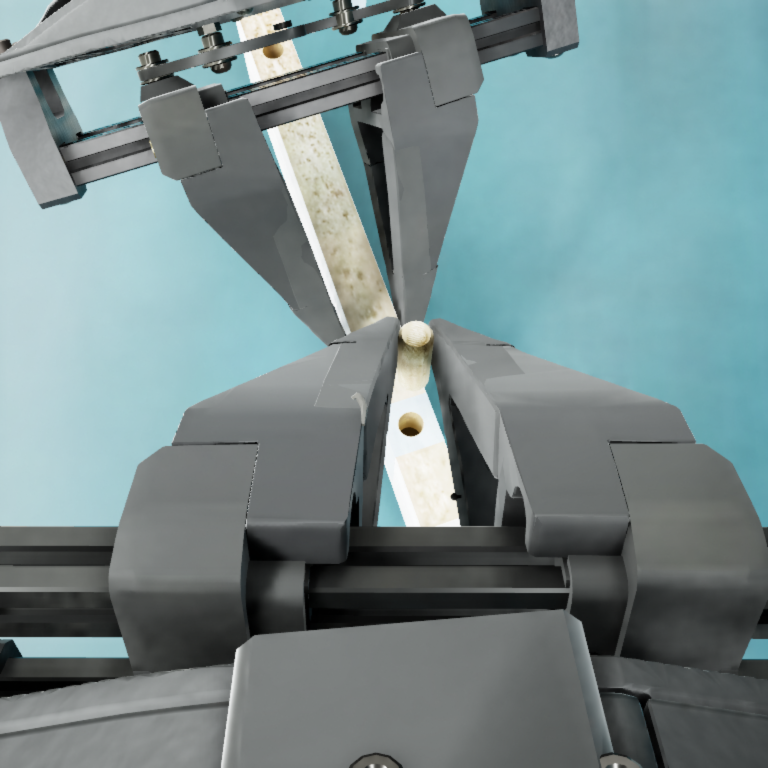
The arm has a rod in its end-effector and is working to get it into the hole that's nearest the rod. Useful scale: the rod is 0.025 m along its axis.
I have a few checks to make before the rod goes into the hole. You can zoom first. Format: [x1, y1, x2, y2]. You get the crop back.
[280, 300, 490, 510]
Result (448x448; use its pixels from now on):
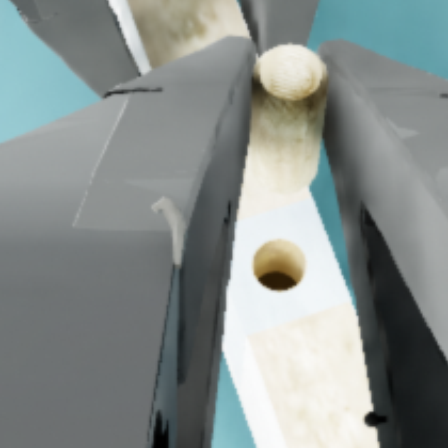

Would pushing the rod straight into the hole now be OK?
Not yet. Tilt the rod's rear end 4° towards the camera, pivoting on its bottom. Move the rod 0.7 mm right and 2.4 mm away from the camera. Then slide it straight in.
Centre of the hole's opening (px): (279,265)
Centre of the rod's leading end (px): (283,168)
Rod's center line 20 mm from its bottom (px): (289,92)
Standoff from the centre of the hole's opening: 48.6 mm
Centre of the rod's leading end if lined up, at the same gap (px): (290,150)
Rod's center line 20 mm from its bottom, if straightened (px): (288,104)
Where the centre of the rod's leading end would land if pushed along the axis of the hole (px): (273,280)
